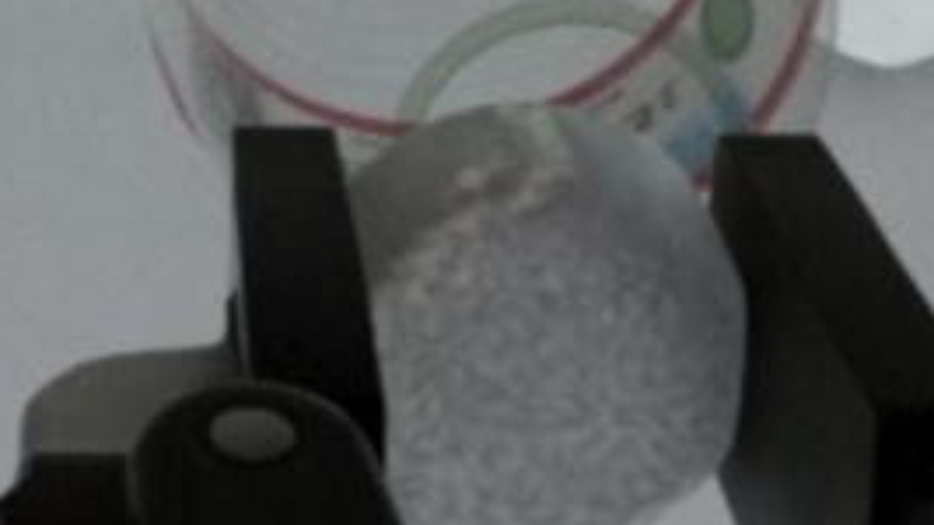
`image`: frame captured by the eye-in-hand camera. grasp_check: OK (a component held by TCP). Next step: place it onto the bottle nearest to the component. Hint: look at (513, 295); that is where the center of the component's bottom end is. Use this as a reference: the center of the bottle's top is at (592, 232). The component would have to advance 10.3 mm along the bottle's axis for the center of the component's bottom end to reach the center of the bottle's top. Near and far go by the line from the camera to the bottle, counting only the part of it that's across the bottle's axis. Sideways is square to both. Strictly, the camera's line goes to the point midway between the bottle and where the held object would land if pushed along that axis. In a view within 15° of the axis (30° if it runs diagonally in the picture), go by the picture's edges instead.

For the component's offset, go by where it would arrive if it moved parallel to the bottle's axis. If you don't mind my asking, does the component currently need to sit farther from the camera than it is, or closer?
farther
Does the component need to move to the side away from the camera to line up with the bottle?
Yes
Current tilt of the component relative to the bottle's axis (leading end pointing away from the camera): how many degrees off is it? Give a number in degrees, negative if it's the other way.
1
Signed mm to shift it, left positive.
-7 mm
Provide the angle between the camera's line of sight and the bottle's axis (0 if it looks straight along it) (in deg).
28 deg
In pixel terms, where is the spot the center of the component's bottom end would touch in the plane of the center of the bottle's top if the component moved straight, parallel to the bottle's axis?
(492, 227)
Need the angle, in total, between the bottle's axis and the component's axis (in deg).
1 deg
